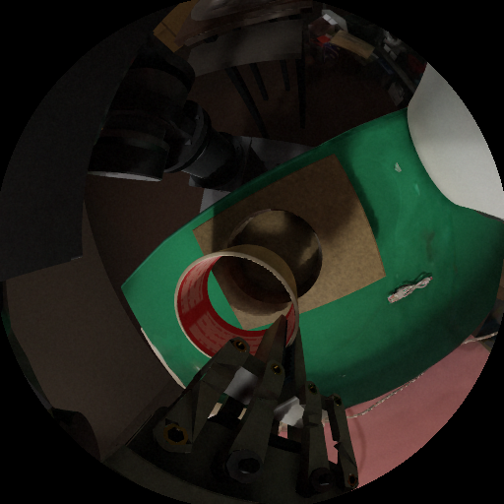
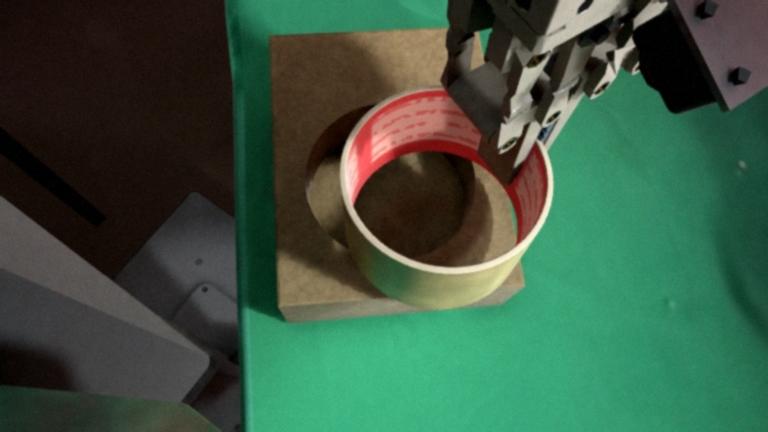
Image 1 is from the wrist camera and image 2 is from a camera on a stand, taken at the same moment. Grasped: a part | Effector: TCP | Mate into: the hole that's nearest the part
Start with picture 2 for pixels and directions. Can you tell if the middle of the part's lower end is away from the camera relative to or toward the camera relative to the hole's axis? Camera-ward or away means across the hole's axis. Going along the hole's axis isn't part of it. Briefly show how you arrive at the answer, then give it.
Picture 2: leading end at [433, 223], hole at [390, 177]
Picture 1: leading end at [248, 292], hole at [272, 258]
Let g be the gap along the axis, d the offset away from picture 2's camera, and s the offset to the right in picture 2
s ≈ 25.3 mm
In picture 2 it looks -17.3 mm out along the axis: 0.41 g + 0.91 d - 0.1 s = -17.3
In picture 1 it looks 34.7 mm out along the axis: 0.26 g - 0.61 d + 0.74 s = 34.7
Solving: g = 11.4 mm, d = -21.4 mm
So: Toward
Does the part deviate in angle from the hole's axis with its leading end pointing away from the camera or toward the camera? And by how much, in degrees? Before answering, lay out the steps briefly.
If it were straight, the part would be seen about 21° from end-on
It's seen about 24° from end-on
Its tail end leans 24 - 21 = 3° away from the camera, so its leading end points toward the camera
So: Toward, 3°
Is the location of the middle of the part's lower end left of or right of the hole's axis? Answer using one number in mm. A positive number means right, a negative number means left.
25.3
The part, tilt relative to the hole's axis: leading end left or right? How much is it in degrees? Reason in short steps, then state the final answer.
Leading end at [433, 223]
30 mm back along its center line: [441, 193]
If it were straight, that would be at [444, 199]
The difference has a component of 4.1 px left
At about 2.45 px/mm, that's 4.1 / 2.45 = 1.7 mm
Its tail end leans asin(1.7 / 30) = 3° that way, so its leading end points right
So: Right, 3°
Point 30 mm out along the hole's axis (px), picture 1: [265, 268]
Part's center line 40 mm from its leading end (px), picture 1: [234, 312]
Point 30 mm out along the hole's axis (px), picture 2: [395, 150]
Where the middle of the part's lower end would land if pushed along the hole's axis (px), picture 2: [430, 230]
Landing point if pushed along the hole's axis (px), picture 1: [251, 287]
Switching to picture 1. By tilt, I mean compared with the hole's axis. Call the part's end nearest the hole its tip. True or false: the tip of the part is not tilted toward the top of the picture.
True
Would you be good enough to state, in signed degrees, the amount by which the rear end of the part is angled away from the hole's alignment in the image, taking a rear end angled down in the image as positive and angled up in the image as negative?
-4°
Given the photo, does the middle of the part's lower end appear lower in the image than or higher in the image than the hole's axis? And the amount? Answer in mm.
Lower, 27.6 mm
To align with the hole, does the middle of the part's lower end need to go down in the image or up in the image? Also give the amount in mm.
Up, 27.6 mm
